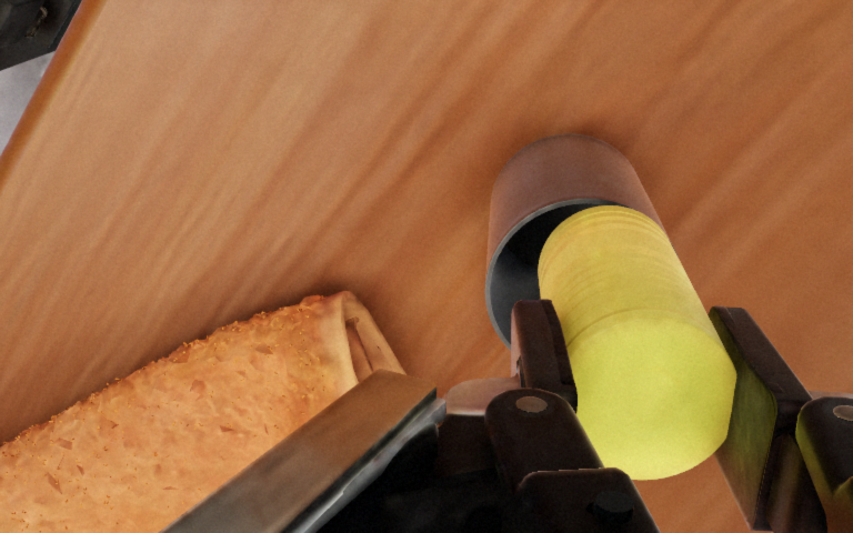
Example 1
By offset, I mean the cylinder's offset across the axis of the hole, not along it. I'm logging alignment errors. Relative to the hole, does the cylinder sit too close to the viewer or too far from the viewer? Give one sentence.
It sits too close to the viewer.
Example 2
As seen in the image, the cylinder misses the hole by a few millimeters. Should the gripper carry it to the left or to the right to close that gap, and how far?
To the left, 6 mm
